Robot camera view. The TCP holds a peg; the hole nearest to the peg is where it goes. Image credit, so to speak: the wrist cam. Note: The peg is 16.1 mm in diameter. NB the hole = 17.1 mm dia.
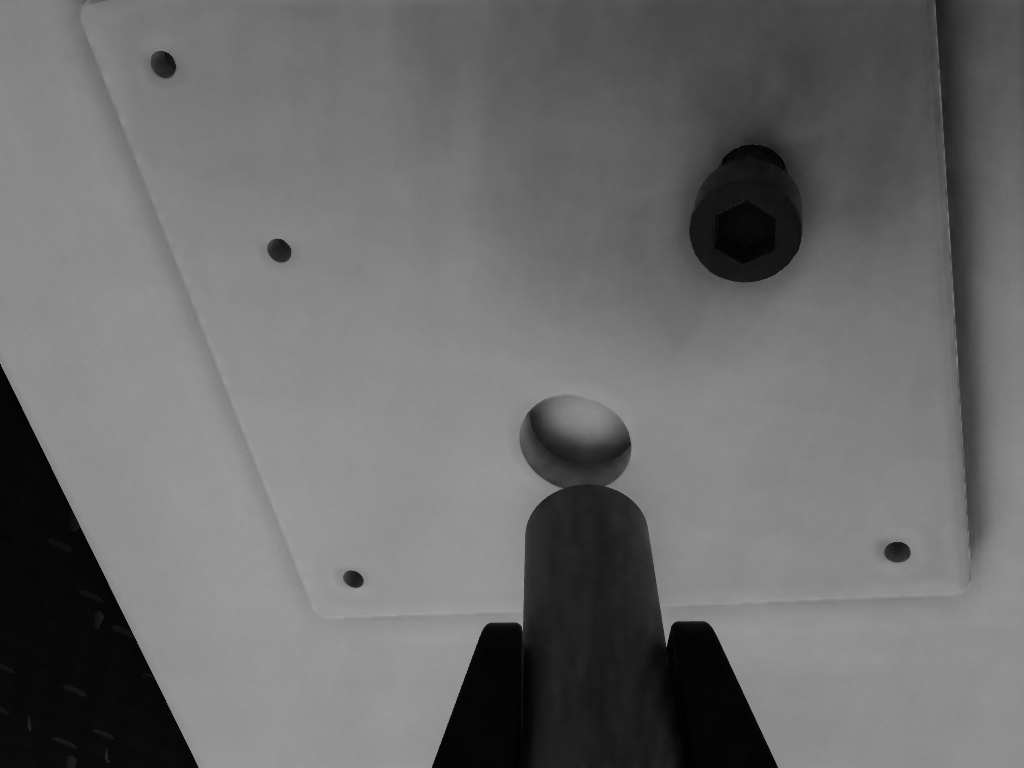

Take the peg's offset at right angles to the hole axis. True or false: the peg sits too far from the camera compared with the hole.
False

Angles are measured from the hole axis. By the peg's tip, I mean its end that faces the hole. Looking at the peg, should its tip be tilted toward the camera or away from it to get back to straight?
toward

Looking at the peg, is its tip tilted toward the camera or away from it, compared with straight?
away

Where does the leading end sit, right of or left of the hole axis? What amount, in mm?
Right, 5 mm

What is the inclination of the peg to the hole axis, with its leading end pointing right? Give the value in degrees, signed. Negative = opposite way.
-11

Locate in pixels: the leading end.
(586, 535)

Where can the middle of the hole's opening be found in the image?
(574, 443)

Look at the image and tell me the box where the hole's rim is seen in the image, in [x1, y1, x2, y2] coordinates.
[519, 394, 630, 490]

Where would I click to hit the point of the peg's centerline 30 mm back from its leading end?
(596, 693)

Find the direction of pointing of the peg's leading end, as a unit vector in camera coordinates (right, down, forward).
[0.02, -0.44, 0.90]

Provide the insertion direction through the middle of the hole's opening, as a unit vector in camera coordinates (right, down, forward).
[0.22, -0.48, 0.85]

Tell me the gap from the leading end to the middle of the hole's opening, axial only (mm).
26 mm

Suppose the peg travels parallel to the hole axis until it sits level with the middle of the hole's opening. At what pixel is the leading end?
(614, 432)

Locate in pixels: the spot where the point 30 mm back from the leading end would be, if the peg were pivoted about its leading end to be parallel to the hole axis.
(540, 700)
